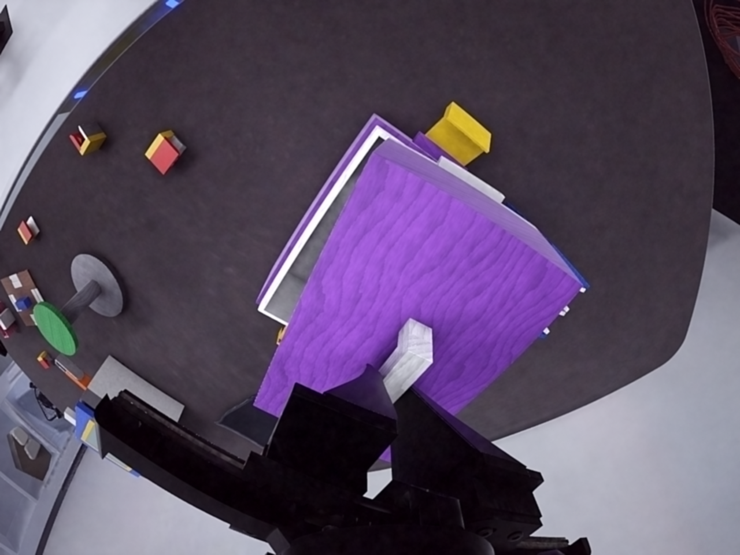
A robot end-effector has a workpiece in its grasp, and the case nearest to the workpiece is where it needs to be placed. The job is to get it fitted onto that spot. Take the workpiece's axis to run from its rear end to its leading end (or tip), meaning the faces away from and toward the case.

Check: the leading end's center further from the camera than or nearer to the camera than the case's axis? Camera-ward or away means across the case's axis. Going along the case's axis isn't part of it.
Further
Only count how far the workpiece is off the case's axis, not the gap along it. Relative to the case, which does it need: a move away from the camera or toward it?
toward
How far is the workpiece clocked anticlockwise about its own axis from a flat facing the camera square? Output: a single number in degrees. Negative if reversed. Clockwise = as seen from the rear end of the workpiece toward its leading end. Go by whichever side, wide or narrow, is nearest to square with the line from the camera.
-23
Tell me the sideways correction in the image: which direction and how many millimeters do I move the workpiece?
Left, 20.6 mm
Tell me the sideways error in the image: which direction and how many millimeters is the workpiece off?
Right, 20.6 mm
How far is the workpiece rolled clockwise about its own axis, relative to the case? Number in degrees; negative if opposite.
-8
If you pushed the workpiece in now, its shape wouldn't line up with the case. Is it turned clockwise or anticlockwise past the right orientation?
It's turned anticlockwise past it.
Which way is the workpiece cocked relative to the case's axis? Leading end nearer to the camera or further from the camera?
Further
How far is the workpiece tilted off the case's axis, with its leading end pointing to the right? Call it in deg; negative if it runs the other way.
8
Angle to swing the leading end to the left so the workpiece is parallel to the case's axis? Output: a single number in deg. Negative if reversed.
8
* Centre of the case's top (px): [366, 267]
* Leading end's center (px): [397, 289]
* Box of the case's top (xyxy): [257, 127, 494, 362]
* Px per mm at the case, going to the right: 1.4
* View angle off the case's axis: 30°
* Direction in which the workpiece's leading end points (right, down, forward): [0.14, -0.48, 0.86]
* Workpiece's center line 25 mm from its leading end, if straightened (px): [400, 311]
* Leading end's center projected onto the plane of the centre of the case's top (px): [395, 279]
